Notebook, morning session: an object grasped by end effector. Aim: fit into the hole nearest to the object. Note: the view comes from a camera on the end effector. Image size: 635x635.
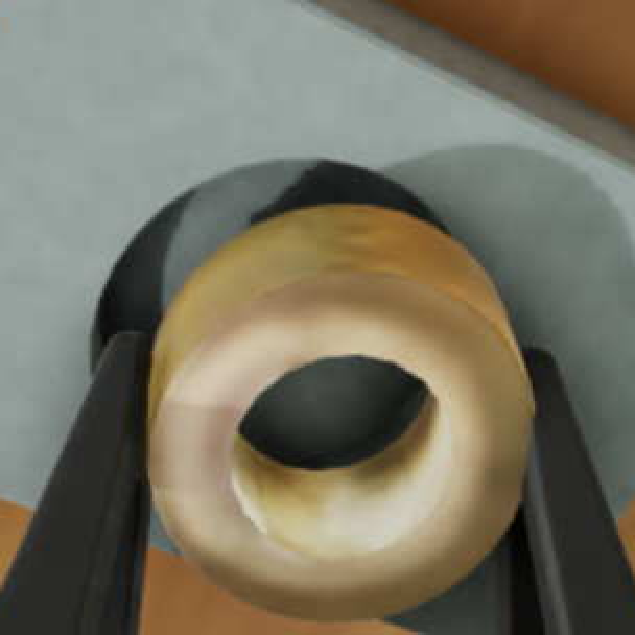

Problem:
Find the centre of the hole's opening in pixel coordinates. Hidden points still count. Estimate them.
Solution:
[283, 348]
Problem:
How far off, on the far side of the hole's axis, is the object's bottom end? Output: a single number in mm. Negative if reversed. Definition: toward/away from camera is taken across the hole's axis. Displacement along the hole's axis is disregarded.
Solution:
3
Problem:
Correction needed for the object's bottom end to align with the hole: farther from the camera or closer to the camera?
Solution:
Closer
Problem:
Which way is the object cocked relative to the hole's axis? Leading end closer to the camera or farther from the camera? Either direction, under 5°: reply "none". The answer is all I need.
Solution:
none
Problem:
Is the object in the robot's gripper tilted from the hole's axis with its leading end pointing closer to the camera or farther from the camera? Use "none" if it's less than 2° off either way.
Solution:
none
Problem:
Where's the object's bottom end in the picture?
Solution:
[327, 381]
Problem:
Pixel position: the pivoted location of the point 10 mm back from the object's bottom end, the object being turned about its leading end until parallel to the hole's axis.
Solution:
[334, 424]
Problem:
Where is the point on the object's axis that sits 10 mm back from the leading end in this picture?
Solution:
[327, 424]
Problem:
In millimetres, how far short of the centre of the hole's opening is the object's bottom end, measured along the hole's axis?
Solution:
3 mm
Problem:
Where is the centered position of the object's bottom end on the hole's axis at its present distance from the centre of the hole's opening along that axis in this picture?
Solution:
[284, 362]
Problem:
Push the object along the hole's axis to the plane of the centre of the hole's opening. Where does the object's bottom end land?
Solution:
[325, 367]
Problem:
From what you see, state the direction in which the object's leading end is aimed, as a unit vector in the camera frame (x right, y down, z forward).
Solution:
[-0.04, -0.49, 0.87]
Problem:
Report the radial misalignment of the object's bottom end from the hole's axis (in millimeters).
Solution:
6
